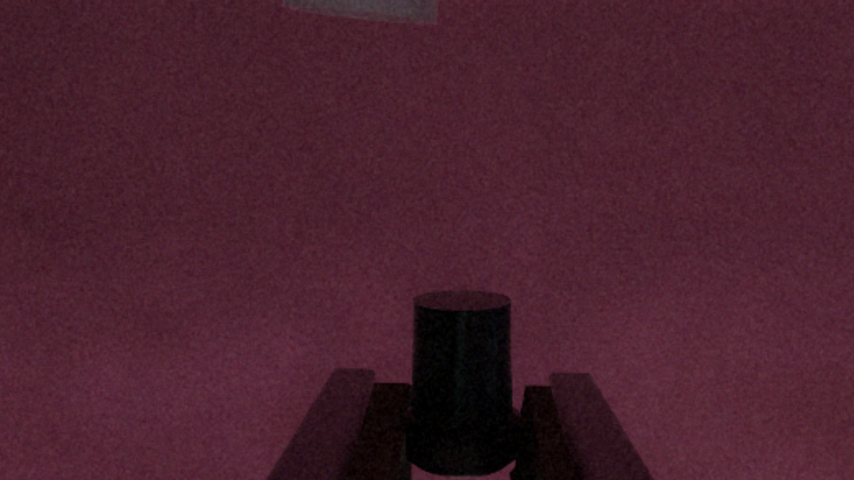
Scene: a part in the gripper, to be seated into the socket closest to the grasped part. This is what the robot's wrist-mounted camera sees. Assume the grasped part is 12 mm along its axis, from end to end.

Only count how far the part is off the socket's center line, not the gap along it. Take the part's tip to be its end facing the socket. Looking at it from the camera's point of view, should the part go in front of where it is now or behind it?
front
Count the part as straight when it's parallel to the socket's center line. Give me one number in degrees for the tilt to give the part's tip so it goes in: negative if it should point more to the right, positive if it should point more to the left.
-5°
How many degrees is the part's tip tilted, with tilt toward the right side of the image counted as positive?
-5°
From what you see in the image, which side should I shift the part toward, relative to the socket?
The left
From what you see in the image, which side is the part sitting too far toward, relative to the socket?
The right
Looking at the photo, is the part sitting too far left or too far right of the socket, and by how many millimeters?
Too far right, 8.3 mm
